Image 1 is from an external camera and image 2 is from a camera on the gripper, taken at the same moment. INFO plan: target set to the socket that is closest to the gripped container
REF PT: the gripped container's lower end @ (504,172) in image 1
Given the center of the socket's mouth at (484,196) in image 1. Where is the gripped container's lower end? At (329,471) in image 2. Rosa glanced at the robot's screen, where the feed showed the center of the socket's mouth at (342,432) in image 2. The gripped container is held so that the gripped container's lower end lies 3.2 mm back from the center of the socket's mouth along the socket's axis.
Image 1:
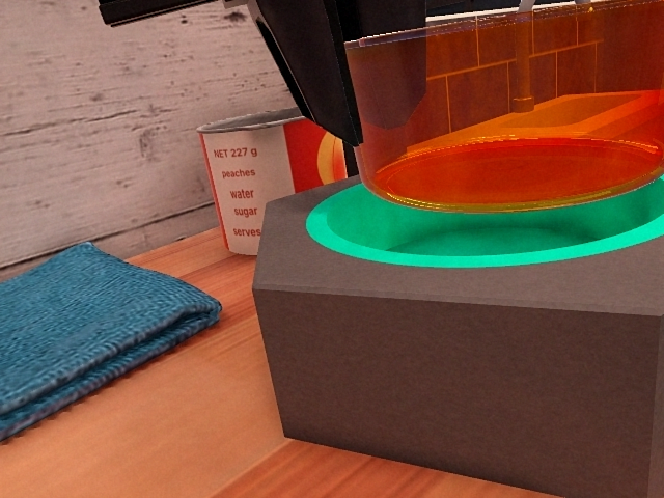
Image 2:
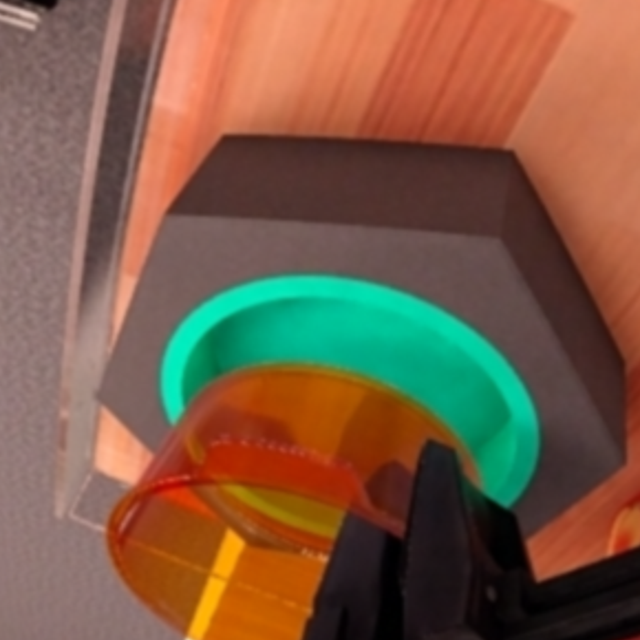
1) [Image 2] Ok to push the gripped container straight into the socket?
No. Shift the gripped container 12.2 mm towards the camera. Then push it straight in.
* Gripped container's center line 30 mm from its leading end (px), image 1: (501,57)
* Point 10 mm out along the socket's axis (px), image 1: (482,158)
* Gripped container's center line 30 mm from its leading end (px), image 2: (297,569)
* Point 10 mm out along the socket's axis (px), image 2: (333,463)
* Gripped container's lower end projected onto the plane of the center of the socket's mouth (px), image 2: (332,461)
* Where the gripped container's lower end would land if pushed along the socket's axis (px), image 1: (505,183)
